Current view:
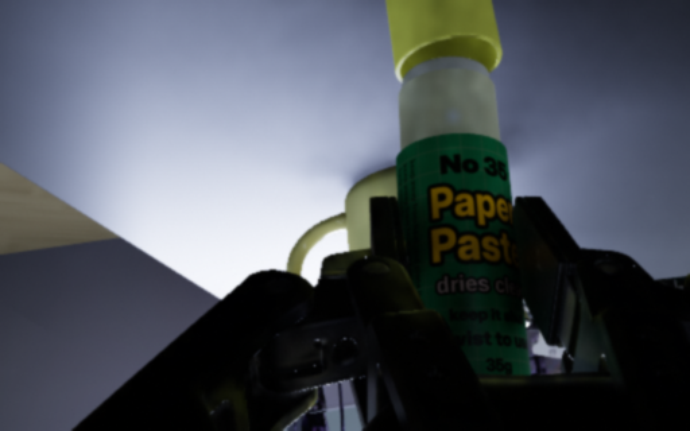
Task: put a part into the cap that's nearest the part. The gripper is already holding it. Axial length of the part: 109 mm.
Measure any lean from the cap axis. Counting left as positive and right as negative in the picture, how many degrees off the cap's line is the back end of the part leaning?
4.6°
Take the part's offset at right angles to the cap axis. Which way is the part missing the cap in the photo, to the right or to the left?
It's missing it to the left.
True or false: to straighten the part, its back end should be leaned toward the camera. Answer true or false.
false
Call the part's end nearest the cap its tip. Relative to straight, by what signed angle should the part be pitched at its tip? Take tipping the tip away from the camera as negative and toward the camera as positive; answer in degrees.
+3.7°
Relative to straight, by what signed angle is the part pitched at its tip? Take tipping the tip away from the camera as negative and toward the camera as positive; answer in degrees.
-3.7°
